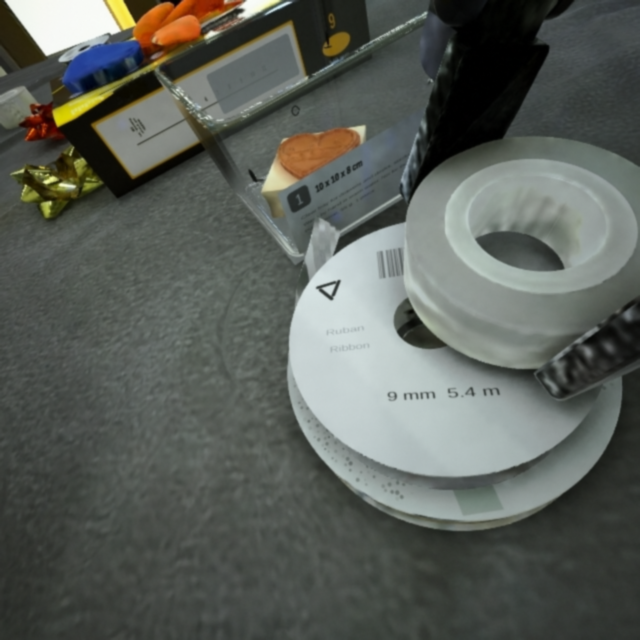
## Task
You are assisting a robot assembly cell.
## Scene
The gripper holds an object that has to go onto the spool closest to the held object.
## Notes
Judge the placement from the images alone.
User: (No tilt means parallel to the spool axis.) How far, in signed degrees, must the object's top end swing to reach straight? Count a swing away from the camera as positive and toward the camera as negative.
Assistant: +7°
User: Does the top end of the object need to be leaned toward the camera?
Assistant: No
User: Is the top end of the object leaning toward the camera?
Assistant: Yes
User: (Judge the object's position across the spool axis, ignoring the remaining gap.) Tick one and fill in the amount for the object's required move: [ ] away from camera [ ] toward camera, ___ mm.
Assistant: Toward camera, 12.7 mm
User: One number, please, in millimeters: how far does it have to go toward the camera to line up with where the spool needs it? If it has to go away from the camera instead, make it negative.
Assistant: +12.7 mm
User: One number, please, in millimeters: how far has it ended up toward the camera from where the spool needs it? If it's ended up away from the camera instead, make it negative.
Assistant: -12.7 mm
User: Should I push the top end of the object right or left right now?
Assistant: Left
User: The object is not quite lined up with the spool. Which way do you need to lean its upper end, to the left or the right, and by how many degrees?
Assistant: To the left, 6°
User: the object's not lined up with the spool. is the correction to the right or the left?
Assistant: to the left
